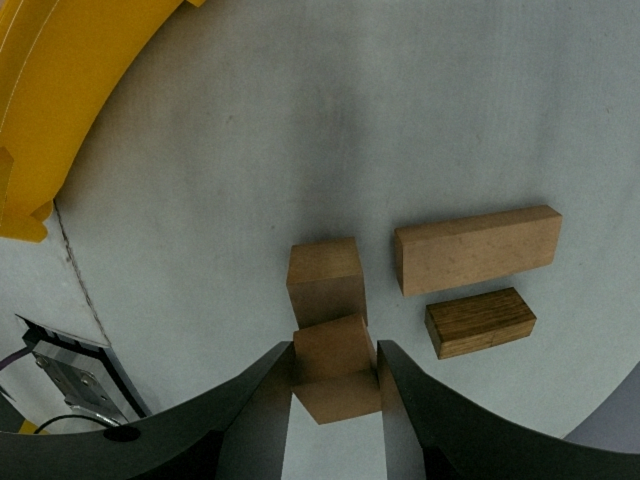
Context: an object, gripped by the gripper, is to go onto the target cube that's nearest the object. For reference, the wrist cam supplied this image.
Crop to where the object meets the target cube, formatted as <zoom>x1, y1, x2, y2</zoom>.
<zoom>210, 230, 410, 430</zoom>
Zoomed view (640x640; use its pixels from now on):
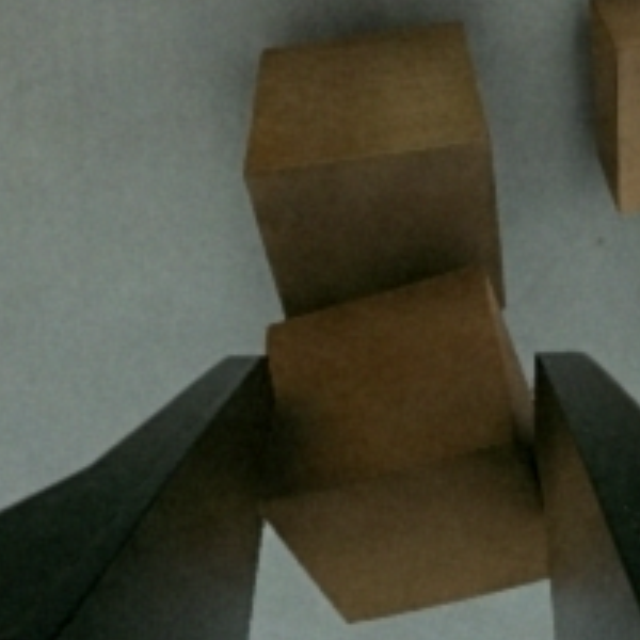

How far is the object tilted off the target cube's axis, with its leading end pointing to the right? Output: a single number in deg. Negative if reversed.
-1

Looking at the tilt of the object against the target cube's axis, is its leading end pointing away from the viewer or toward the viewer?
away

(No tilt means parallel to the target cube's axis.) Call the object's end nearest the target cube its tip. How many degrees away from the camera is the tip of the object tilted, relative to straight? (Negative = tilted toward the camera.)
4°

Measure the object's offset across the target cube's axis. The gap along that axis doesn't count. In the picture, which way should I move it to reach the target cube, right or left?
left

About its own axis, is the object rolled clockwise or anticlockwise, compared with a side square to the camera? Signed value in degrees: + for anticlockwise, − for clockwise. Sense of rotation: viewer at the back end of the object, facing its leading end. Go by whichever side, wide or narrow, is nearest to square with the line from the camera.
15

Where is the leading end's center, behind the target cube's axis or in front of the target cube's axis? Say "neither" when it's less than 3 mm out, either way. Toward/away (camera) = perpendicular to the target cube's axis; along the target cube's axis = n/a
behind

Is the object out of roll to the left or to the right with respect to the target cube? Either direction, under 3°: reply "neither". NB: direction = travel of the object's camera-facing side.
left

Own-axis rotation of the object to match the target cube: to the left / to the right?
right

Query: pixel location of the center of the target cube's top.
(382, 249)

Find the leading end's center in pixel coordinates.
(407, 368)

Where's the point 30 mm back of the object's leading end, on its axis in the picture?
(422, 545)

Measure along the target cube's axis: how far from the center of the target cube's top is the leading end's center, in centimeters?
0.30 cm

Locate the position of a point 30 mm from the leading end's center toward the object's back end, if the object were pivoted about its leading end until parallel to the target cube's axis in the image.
(419, 555)

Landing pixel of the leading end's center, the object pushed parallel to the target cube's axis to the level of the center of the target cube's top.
(406, 352)

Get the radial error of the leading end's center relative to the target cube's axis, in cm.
1.99 cm
